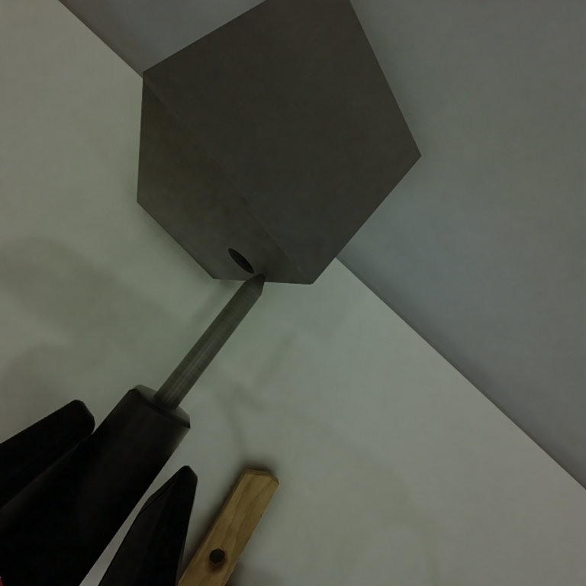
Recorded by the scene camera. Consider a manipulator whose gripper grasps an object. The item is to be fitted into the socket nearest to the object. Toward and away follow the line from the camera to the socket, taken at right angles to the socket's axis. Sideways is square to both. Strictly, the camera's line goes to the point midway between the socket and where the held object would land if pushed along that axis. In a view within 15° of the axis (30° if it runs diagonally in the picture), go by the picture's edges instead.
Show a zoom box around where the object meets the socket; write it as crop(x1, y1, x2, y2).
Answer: crop(150, 190, 330, 370)
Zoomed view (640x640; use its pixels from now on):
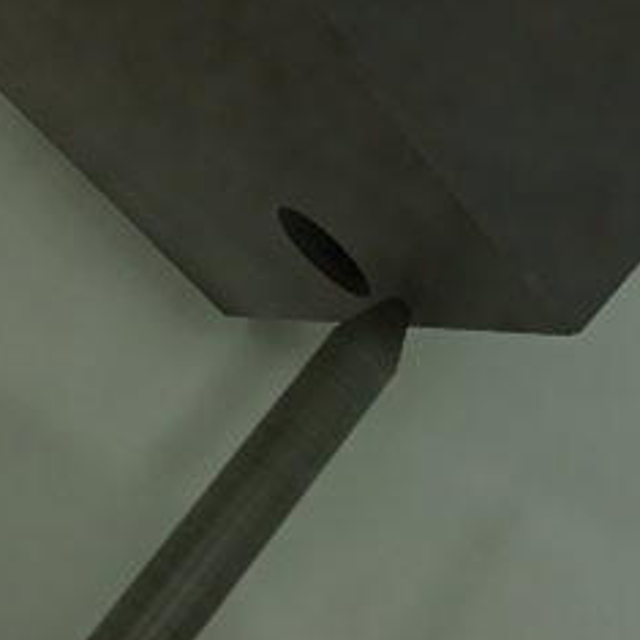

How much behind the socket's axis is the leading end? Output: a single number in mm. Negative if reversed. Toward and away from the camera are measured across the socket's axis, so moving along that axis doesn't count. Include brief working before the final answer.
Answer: Leading end at (402, 303), socket at (323, 253)
Gap along the axis ≈ 0.4 mm
Pushed straight in, it lands at (405, 299)
Its miss has a component of 23.6 px toward the viewer
Scale that way ≈ 3.43 px/mm
Offset = 23.6 / 3.43 = 6.9 mm
=> -6.9

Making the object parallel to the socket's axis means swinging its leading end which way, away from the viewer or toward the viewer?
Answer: toward

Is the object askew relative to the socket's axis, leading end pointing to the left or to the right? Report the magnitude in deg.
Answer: 5° left

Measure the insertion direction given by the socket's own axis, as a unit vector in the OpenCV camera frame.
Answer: [0.62, -0.72, 0.31]

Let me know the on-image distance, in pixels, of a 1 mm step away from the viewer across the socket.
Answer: 3.2

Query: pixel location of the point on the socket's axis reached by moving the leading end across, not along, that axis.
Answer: (320, 256)

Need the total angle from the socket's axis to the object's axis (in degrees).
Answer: 6
